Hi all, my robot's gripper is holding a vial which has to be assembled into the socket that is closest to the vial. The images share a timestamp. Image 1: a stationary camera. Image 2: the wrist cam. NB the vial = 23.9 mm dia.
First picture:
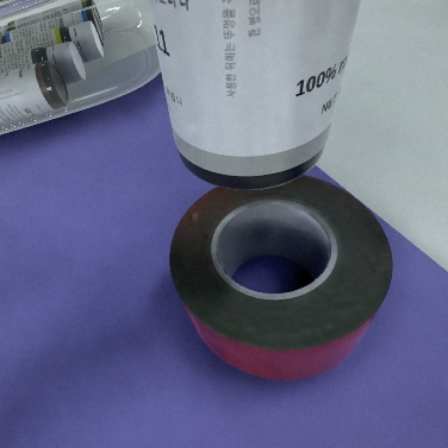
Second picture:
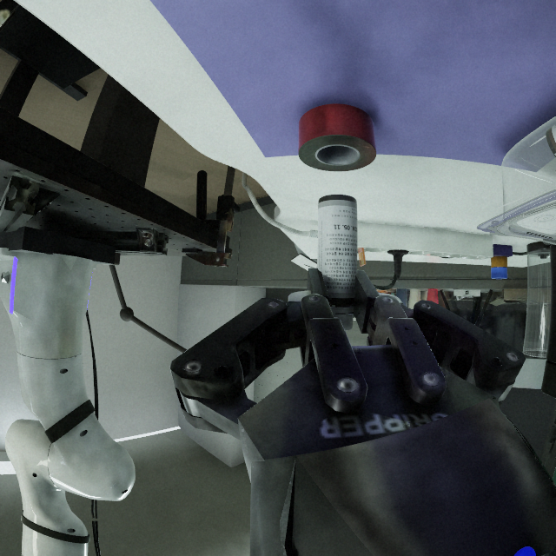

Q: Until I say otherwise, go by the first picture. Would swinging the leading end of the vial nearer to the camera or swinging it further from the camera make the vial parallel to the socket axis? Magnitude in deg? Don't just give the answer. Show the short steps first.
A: If it were straight, the vial would be seen about 51° from end-on
It's seen about 54° from end-on
Its rear end leans 54 - 51 = 3° further from the camera, so its leading end points nearer to the camera
Answer: 3° further

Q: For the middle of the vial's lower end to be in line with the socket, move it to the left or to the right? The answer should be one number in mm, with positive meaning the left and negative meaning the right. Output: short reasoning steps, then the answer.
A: Leading end at (248, 145), socket at (271, 243)
Gap along the axis ≈ 32.7 mm
Pushed straight in, it lands at (254, 253)
Its miss has a component of 16.5 px to the left
Scale that way ≈ 4.2 px/mm
Offset = 16.5 / 4.2 = 3.9 mm
Answer: -3.9

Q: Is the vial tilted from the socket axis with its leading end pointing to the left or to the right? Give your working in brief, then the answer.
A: Leading end at (248, 145)
10 mm back along its center line: (249, 86)
If it were straight, that would be at (245, 88)
The difference has a component of 3.9 px to the right
At about 7.21 px/mm, that's 3.9 / 7.21 = 0.5 mm
Its rear end leans asin(0.5 / 10) = 3° that way, so its leading end points to the left
Answer: left

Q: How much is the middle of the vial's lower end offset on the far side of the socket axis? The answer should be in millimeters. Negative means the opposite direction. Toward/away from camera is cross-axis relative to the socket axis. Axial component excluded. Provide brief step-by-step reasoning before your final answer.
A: The first picture: leading end at (248, 145), socket at (271, 243)
The second picture: leading end at (337, 199), socket at (337, 155)
Let g be the gap along the axis, d the offset away from the first picture's camera, and s the offset to the right in the first picture
s ≈ -3.9 mm
In the first picture it looks 16.3 mm out along the axis: 0.57 g + 0.82 d + 0.03 s = 16.3
In the second picture it looks 26.5 mm out along the axis: 0.88 g + 0.24 d + 0.41 s = 26.5
Solving: g = 32.7 mm, d = -2.7 mm
Answer: -2.7

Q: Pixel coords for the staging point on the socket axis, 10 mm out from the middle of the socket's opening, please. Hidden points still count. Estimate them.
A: (271, 218)

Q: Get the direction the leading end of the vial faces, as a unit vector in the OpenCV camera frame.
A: [0.13, 0.62, 0.77]

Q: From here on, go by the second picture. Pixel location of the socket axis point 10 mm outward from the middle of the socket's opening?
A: (337, 169)

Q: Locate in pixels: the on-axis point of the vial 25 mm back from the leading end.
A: (337, 239)

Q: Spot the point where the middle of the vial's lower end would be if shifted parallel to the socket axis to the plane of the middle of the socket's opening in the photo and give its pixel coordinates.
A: (336, 152)
